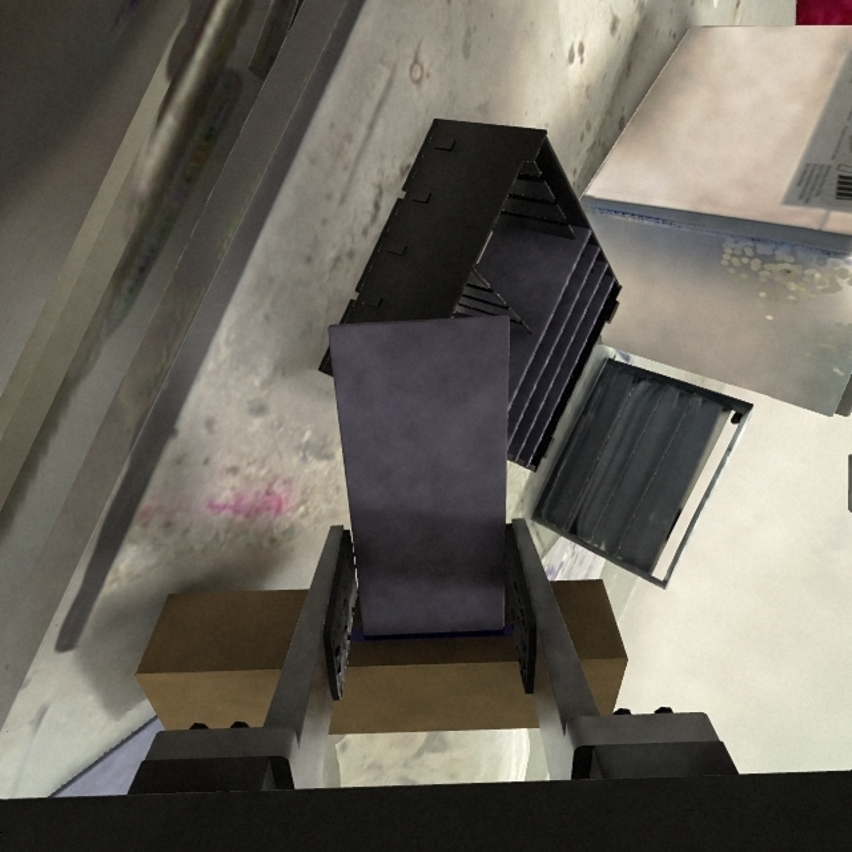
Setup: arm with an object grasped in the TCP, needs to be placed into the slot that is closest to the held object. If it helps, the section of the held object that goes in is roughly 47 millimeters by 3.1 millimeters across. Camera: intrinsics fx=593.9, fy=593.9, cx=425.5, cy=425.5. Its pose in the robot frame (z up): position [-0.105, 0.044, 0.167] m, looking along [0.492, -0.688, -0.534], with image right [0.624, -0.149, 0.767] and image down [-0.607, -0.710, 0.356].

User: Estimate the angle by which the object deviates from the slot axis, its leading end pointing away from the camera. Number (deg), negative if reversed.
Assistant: -10
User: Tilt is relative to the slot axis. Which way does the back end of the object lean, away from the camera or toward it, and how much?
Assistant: Away from the camera, 10 degrees.
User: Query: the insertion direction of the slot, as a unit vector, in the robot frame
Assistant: [-0.18, -0.98, 0.00]
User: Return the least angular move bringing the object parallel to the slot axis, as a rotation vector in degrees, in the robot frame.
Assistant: [7, -1, 7]
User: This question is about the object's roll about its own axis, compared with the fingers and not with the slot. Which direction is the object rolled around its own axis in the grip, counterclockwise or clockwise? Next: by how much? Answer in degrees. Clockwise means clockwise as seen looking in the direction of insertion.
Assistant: Counterclockwise, 1°
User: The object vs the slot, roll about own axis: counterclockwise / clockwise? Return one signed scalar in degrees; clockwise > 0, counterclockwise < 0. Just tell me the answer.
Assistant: -1
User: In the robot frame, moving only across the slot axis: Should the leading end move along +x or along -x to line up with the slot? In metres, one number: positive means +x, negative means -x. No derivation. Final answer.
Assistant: 0.0000
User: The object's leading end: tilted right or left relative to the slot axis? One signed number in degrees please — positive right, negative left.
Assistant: 0
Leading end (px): (433, 631)
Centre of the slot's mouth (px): (433, 632)
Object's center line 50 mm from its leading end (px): (427, 505)
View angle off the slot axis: 35°
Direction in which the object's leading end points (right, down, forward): [0.04, 0.90, 0.43]
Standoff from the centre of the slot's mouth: 0.0008 m
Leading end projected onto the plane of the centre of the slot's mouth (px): (433, 632)
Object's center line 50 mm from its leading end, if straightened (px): (429, 525)
